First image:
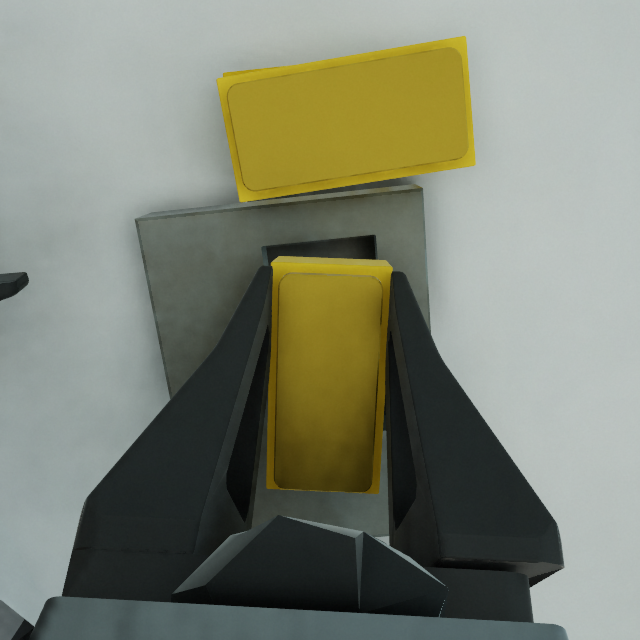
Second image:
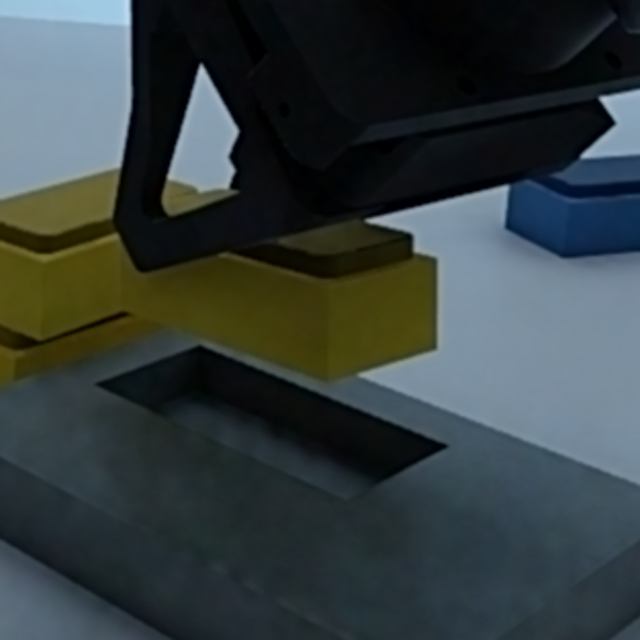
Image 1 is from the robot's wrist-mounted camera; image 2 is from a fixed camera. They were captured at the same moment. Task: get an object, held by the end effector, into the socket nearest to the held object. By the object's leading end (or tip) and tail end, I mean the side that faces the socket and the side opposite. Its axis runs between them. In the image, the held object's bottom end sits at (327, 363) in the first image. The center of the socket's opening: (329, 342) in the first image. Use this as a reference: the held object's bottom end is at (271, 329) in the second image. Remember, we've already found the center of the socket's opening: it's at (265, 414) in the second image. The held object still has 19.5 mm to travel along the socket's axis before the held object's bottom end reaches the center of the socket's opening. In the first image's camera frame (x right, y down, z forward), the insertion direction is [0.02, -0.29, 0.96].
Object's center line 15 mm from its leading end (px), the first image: (327, 378)
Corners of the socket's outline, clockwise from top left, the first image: (261, 246), (375, 234), (391, 430), (287, 438)
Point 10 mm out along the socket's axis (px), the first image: (328, 352)
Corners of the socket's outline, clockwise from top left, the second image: (92, 384), (199, 344), (450, 446), (346, 500)
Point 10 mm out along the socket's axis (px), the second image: (268, 370)
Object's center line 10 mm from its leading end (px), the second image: (270, 283)
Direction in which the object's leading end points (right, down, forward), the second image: [0.03, 0.99, 0.14]
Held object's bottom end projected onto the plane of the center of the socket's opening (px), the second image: (264, 414)
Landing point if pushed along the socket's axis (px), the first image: (328, 342)

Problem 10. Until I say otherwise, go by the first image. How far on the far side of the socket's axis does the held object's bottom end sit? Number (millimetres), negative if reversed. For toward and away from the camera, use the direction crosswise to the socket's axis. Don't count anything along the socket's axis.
0.0

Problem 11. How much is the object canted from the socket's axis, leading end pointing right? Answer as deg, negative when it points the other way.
0

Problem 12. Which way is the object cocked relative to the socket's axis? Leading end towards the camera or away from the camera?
Away

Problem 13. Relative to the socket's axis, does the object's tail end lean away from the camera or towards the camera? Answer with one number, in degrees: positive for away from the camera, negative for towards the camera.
-6

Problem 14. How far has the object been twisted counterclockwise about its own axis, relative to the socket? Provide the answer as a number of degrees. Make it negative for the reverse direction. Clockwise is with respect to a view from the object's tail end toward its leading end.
-8

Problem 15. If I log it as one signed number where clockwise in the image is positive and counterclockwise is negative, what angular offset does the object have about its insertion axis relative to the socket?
8°

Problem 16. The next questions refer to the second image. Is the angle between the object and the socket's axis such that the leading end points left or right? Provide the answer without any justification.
Right
